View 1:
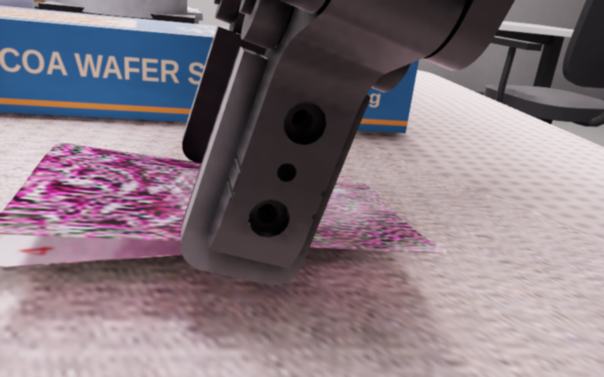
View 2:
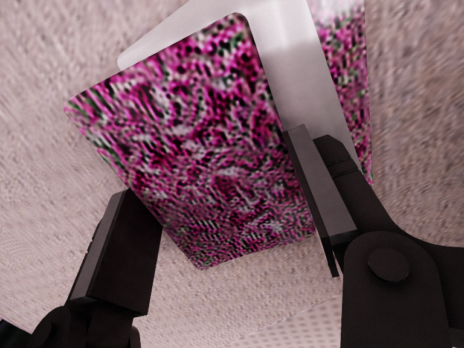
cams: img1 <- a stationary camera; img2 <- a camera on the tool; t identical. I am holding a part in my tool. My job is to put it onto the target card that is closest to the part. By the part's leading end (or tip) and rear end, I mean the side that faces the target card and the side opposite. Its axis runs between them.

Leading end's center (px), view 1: (228, 202)
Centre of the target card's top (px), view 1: (192, 202)
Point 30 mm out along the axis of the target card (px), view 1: (195, 93)
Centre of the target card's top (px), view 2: (256, 134)
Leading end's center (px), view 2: (215, 180)
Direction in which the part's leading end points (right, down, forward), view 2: [-0.02, -0.57, 0.82]
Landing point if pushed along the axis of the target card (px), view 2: (218, 169)
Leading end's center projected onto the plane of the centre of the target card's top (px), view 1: (226, 233)
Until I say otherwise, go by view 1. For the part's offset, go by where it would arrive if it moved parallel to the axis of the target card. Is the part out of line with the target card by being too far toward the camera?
Yes
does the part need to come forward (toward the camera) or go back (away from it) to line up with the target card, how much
back, 18.3 mm
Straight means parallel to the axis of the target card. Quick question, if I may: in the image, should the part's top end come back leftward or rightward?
It should come back 5° leftward.
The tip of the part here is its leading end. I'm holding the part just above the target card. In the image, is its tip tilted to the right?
No
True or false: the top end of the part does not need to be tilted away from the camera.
True
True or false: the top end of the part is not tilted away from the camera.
False
